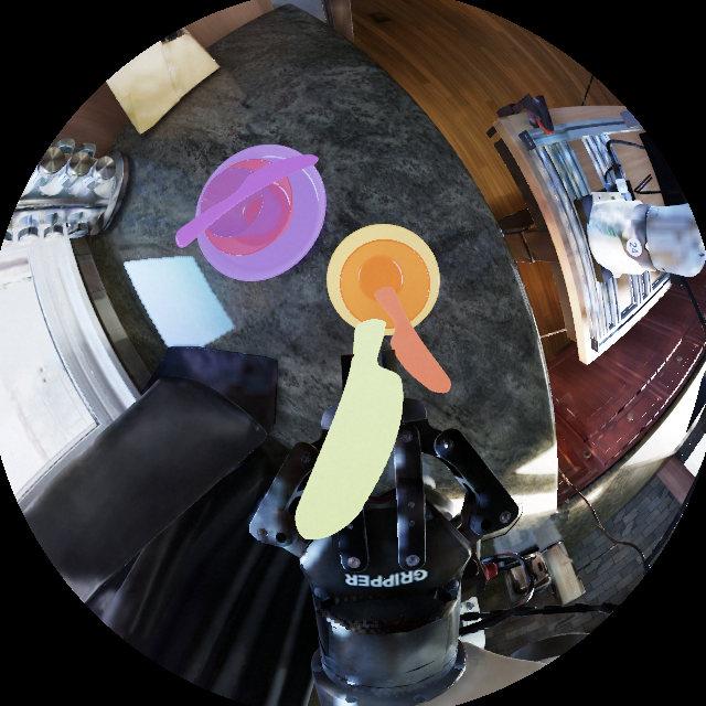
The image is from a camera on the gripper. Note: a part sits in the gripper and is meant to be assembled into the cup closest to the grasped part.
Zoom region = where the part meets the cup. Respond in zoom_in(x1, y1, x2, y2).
zoom_in(290, 170, 500, 380)
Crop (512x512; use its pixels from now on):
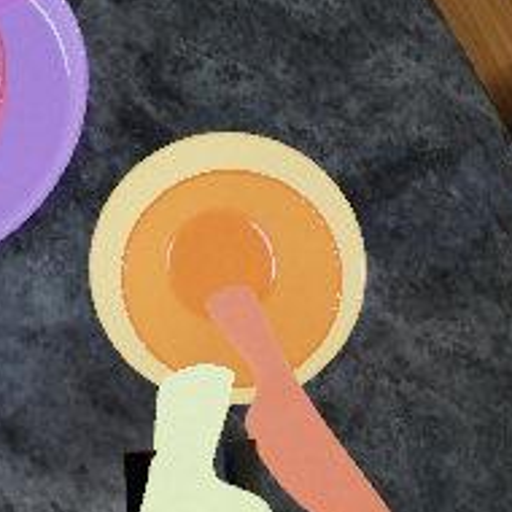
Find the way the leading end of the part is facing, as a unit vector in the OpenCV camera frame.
[0.11, -0.34, 0.93]
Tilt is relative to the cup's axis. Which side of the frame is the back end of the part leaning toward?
Left
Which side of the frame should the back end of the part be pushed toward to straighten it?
Right
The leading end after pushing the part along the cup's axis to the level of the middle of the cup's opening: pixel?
[199, 361]
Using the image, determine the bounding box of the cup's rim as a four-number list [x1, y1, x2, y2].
[125, 175, 337, 384]
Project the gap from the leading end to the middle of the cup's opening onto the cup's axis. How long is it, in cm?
Unclear when looking along the axis: about 0 to 1.8 cm. A look from the side would settle it.
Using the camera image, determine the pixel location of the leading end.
[199, 369]
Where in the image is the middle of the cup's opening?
[233, 281]
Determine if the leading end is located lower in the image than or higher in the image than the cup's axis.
Lower
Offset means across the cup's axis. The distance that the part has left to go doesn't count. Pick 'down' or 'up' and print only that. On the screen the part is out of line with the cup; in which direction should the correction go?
up
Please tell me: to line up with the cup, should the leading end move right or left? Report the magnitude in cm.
1.1 cm right
